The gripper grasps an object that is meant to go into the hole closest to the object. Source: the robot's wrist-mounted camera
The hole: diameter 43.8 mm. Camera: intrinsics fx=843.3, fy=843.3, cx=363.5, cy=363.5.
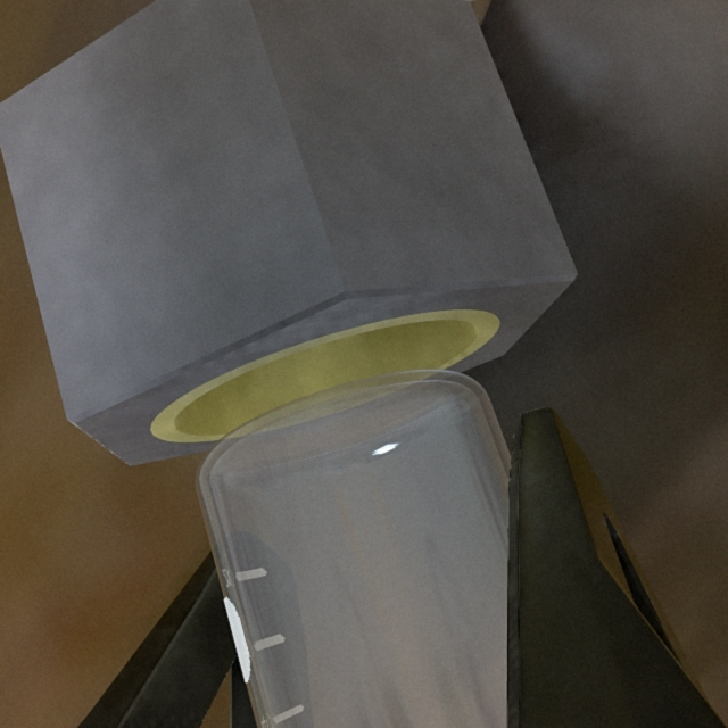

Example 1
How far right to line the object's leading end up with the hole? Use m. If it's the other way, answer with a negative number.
0.0006
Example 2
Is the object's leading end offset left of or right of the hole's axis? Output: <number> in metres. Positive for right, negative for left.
-0.0006
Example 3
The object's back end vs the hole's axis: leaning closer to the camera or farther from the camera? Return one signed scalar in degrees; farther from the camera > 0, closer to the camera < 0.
-3
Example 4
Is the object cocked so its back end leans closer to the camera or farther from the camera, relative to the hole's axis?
Closer
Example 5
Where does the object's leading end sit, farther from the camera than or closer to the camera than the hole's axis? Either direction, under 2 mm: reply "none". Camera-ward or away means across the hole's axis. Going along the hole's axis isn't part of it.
none
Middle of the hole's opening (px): (329, 382)
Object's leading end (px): (335, 417)
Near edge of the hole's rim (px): (317, 345)
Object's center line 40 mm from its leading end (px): (428, 715)
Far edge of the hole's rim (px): (337, 409)
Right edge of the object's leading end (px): (468, 375)
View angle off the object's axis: 77°
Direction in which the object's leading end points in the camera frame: [-0.30, -0.92, 0.27]
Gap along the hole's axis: 0.0050 m
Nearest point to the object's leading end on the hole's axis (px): (340, 416)
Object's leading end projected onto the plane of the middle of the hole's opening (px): (325, 383)
